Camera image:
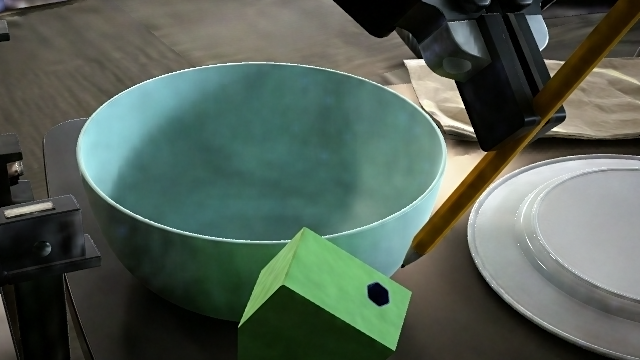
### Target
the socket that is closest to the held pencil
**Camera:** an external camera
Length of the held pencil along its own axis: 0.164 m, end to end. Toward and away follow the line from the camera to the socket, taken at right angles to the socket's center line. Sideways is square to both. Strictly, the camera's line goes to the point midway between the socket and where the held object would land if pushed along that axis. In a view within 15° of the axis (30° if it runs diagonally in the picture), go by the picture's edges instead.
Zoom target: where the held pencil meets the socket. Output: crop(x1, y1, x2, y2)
crop(300, 200, 460, 360)
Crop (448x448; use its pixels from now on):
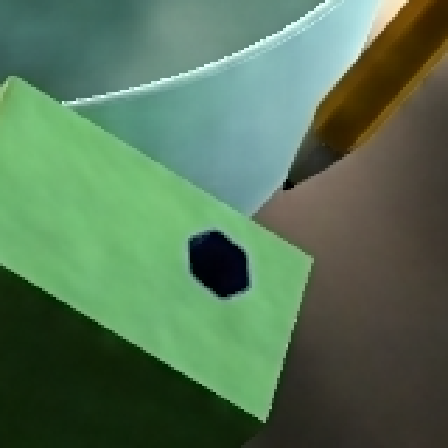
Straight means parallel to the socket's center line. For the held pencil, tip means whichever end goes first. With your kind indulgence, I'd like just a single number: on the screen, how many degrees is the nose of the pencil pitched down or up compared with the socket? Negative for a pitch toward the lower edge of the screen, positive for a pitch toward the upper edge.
-5°
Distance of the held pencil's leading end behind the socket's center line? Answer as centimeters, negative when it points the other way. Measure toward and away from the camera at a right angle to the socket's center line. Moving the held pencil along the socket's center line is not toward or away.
-0.79
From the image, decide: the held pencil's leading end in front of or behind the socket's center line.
In front
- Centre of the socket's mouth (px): [219, 264]
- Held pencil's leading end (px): [283, 189]
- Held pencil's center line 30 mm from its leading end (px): [403, 53]
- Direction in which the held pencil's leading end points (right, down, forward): [-0.43, 0.59, 0.69]
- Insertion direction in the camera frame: [-0.48, 0.52, 0.71]
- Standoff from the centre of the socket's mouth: 2.61 cm
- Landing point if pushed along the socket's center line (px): [177, 282]
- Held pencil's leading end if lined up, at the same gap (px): [326, 171]
